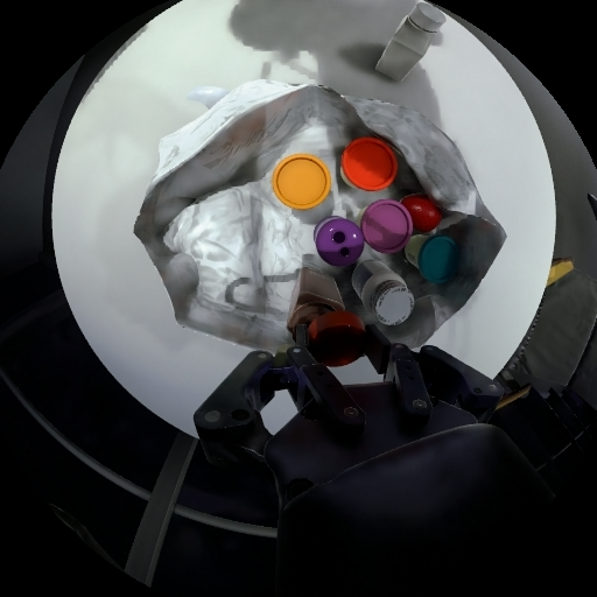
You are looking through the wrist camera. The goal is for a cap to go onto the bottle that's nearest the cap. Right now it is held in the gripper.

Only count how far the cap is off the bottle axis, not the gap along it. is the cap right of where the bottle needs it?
yes
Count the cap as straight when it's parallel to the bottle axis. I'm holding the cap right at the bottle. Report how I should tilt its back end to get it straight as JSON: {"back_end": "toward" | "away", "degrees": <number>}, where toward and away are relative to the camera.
{"back_end": "toward", "degrees": 10}
